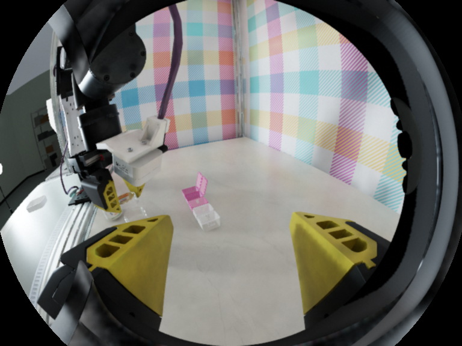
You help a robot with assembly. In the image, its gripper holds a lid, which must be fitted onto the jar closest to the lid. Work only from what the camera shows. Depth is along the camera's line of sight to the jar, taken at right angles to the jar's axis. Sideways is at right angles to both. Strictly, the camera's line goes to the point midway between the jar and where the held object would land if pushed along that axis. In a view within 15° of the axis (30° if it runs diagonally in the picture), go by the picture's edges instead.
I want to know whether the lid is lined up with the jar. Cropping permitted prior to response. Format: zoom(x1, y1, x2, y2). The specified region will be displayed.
zoom(70, 140, 170, 240)
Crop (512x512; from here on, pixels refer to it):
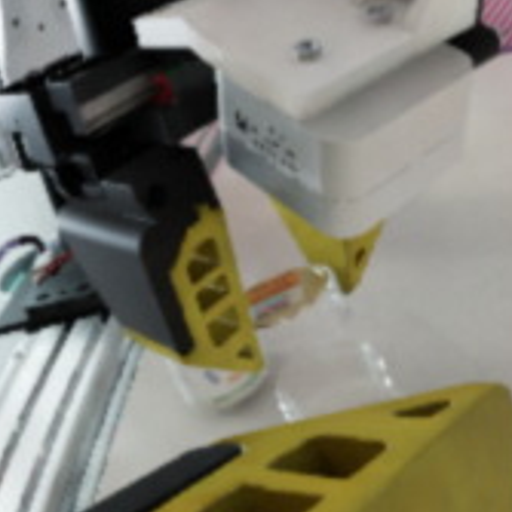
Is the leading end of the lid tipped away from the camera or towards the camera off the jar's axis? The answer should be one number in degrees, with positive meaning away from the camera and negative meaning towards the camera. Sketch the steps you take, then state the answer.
If it were straight, the lid would be seen about 60° from end-on
It's seen about 65° from end-on
Its tail end leans 65 - 60 = 5° away from the camera, so its leading end points towards the camera
Answer: -5
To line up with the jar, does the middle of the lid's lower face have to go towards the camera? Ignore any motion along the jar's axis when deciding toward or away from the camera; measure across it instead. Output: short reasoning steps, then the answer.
Leading end at [296, 336], jar at [325, 370]
Gap along the axis ≈ 3.7 mm
Pushed straight on, it lands at [300, 346]
Its miss has a component of 31.7 px away from the camera
Scale that way ≈ 1.75 px/mm
Offset = 31.7 / 1.75 = 18.1 mm
Answer: yes
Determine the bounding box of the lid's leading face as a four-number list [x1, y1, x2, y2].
[243, 302, 351, 374]
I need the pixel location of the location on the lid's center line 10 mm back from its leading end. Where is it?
[283, 309]
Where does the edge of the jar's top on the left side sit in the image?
[276, 392]
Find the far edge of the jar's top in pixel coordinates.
[313, 343]
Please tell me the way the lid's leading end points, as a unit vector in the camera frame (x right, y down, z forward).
[0.13, 0.90, 0.42]
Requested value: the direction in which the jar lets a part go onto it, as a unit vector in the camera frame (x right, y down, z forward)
[0.04, 0.89, 0.45]
